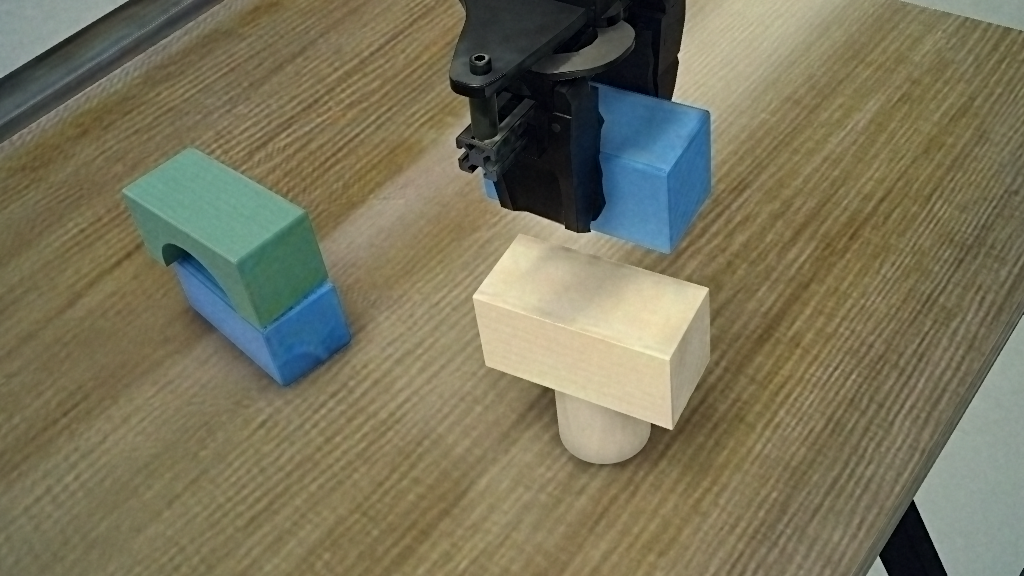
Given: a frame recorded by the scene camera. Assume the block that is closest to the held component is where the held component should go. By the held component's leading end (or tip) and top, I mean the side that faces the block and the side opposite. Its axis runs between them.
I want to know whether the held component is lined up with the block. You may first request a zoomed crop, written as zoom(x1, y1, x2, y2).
zoom(390, 90, 810, 510)
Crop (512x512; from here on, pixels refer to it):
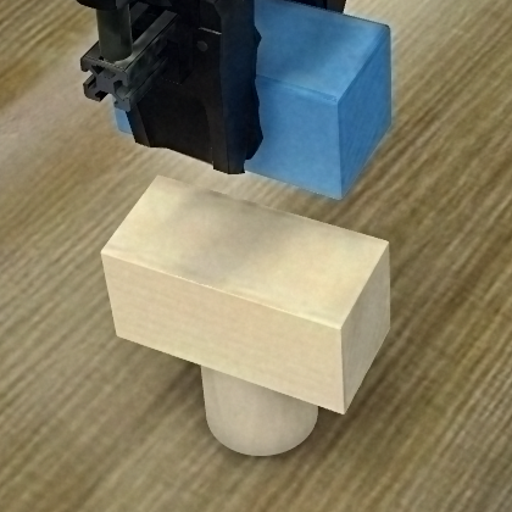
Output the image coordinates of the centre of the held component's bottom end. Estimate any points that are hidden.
(252, 128)
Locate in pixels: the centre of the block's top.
(242, 246)
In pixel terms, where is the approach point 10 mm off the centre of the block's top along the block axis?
(240, 214)
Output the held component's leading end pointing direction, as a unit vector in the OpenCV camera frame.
[0.11, 0.71, 0.69]
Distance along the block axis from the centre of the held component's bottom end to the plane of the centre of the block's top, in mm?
16.2 mm
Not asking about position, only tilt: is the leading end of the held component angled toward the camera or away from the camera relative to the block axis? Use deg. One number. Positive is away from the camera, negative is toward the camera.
1
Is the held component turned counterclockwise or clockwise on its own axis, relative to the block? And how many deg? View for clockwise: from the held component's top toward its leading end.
3° clockwise
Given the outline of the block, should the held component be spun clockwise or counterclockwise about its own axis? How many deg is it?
3° counterclockwise
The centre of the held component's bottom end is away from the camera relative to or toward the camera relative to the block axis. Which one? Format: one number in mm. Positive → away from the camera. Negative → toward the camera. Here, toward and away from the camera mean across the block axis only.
22.5
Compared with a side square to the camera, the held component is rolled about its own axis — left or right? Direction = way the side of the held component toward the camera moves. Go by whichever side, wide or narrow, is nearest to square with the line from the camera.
Left
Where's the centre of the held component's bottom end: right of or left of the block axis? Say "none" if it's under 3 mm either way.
Right
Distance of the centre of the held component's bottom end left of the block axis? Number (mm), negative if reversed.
-4.2
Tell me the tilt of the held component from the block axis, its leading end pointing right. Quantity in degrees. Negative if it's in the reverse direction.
1
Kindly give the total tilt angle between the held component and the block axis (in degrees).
1
